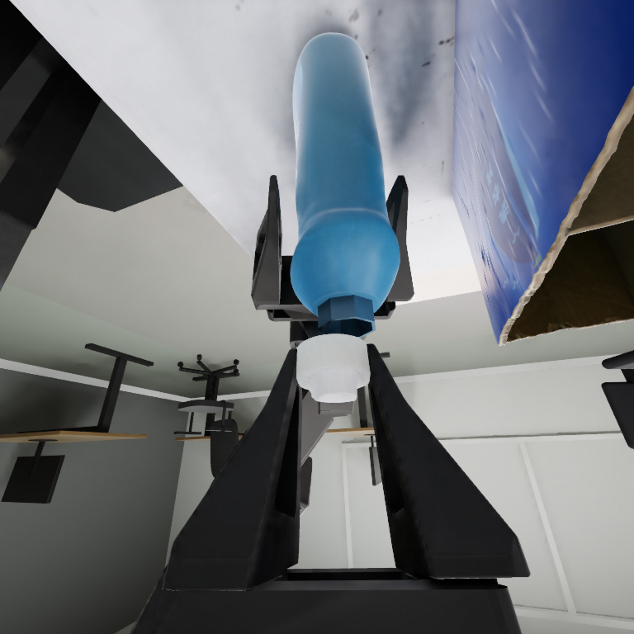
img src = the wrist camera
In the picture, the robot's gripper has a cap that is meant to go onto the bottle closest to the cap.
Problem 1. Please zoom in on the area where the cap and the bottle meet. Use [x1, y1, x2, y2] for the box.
[240, 290, 410, 460]
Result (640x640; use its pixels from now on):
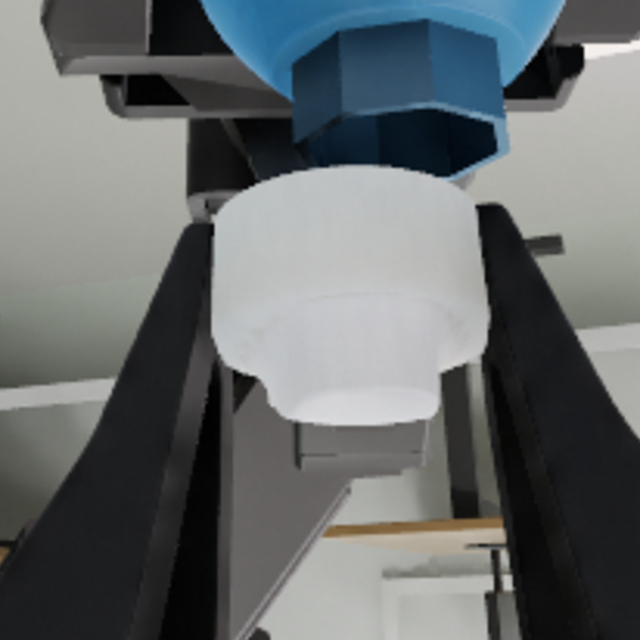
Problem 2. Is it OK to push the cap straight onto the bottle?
No. Tilt the cap's back end 6° farther from the camera, pivoting on its leading end. Shift the cap 0.7 cm right and 0.2 cm closer to the camera. Then slide it straight on.
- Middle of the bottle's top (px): [403, 148]
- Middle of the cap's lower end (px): [346, 228]
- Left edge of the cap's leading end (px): [214, 236]
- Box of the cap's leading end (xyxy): [212, 165, 478, 279]
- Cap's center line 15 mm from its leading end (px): [352, 351]
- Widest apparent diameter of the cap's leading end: 267 px
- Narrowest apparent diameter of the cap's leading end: 113 px
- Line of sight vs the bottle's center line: 68°
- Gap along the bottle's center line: 0.9 cm
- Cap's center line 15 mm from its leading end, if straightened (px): [352, 355]
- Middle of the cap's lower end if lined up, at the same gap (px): [409, 218]
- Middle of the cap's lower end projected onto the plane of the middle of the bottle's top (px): [342, 159]
